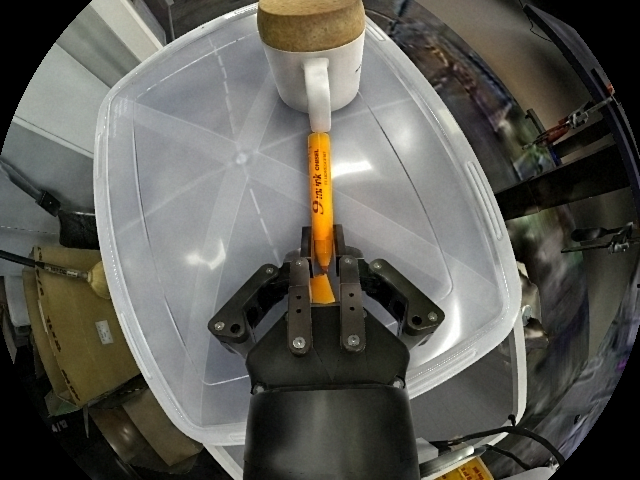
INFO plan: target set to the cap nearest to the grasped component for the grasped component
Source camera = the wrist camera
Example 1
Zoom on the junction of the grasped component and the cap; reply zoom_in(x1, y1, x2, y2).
zoom_in(270, 210, 370, 310)
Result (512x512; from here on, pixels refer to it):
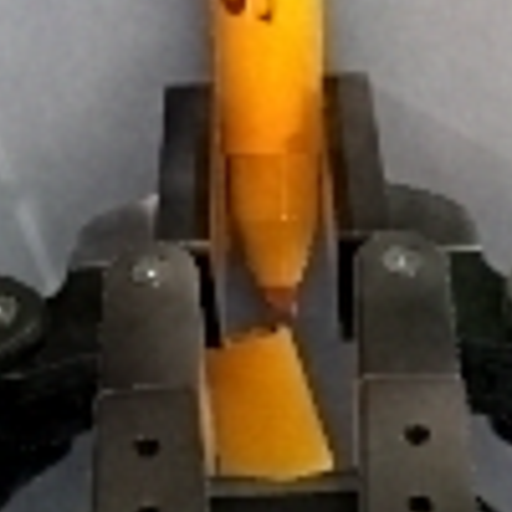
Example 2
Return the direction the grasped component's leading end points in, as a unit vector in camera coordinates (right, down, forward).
[0.04, 1.00, 0.02]
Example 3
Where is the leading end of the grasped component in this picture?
(283, 314)
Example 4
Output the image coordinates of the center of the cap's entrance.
(241, 339)
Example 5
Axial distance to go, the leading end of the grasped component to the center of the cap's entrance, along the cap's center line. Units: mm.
2.4 mm
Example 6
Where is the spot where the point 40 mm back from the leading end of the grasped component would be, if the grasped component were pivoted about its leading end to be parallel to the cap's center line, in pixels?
(218, 77)
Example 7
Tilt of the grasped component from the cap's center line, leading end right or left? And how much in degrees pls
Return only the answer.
Left, 13 deg
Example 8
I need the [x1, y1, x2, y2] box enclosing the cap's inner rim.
[201, 327, 281, 350]
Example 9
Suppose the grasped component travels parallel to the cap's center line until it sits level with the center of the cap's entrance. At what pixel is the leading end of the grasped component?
(287, 328)
